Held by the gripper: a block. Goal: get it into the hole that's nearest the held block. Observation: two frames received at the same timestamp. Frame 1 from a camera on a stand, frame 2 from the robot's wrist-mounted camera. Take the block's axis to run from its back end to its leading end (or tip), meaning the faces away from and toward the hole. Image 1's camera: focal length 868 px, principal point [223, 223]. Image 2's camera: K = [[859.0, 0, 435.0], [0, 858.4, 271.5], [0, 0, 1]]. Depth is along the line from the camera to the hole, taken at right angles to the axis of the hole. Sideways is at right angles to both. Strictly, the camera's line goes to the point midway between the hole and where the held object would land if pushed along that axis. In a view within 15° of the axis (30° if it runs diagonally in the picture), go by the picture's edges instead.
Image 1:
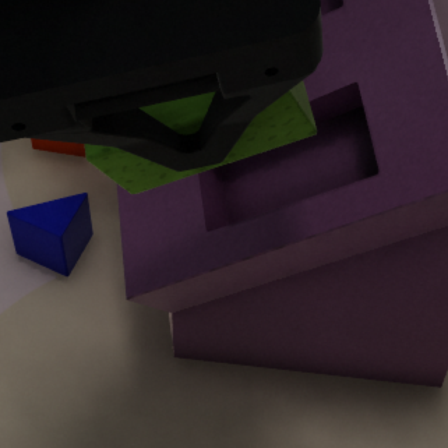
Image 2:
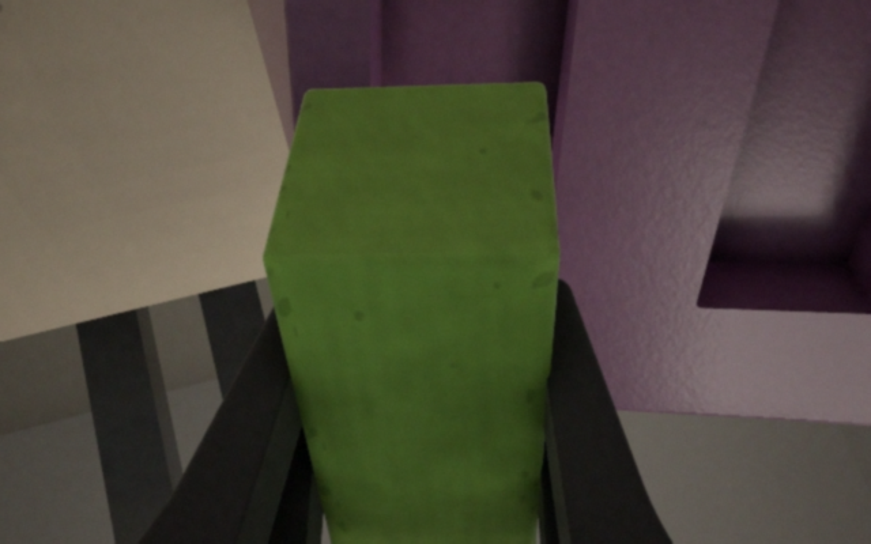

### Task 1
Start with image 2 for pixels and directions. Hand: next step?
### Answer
Tilt the block's back end 2.1° left and 11.0° closer to the camera, pivoting on its leading end. Turn it 3.3° clockwise, as seen from its back end. Move the block 2.9 mm right. Then push it straight in.
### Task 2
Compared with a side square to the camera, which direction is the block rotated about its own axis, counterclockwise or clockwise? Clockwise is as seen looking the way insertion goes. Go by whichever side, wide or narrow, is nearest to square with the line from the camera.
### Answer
Counterclockwise
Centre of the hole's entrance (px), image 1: [280, 160]
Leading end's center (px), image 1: [214, 127]
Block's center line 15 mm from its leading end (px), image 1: [193, 105]
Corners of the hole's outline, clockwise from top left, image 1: [195, 149], [359, 80], [379, 173], [205, 235]
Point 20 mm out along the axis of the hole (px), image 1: [249, 141]
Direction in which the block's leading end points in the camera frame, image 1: [0.38, 0.33, 0.86]
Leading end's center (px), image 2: [431, 270]
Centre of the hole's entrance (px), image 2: [463, 141]
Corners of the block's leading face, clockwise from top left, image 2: [294, 82], [546, 78], [528, 401], [354, 400]
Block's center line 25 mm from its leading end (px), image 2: [422, 423]
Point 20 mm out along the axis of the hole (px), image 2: [458, 198]
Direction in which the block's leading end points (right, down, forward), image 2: [0.04, -0.72, 0.70]
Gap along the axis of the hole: 40.7 mm
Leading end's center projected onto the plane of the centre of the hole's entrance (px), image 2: [447, 138]
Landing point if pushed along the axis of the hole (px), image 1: [280, 168]
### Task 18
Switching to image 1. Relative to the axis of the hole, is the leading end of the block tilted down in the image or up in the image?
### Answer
Down
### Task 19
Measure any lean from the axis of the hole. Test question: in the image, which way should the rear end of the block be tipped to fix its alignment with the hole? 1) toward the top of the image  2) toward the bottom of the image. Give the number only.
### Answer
2
